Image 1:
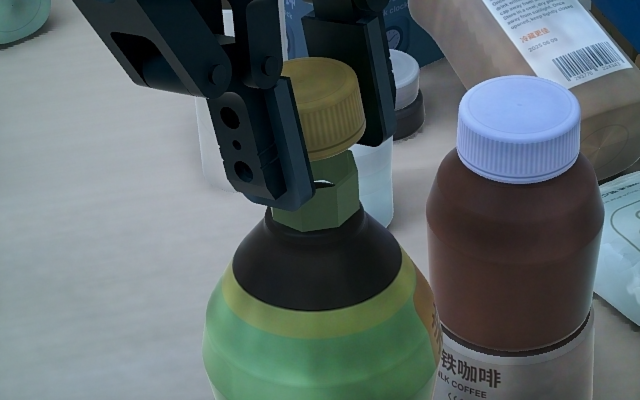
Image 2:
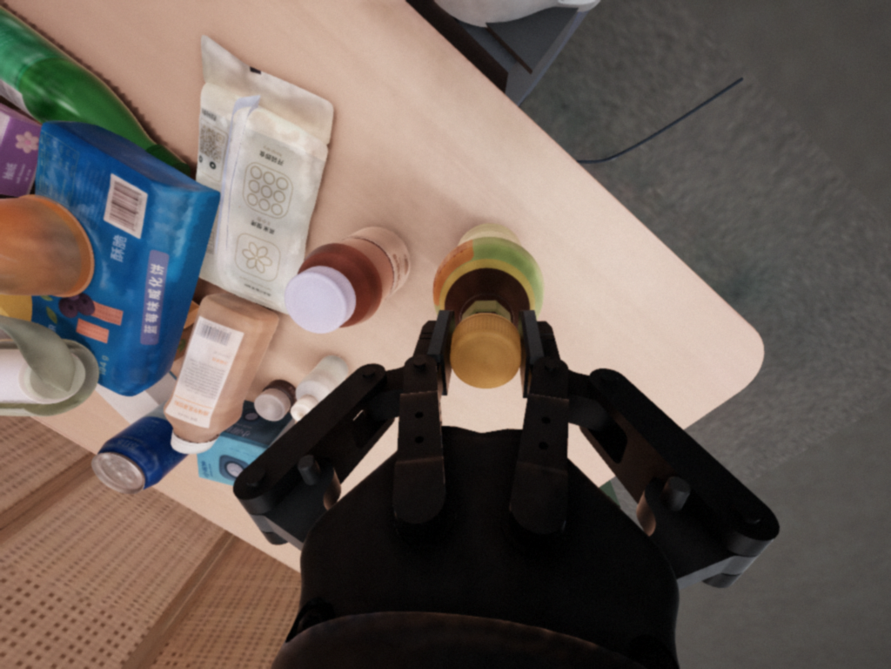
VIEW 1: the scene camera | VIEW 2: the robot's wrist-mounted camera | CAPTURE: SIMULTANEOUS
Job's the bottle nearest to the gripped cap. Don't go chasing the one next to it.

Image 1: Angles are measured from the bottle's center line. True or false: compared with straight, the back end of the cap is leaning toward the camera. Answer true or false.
false
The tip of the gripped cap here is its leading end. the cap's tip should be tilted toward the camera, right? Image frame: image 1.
no
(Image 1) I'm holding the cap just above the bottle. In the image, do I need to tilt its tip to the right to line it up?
No
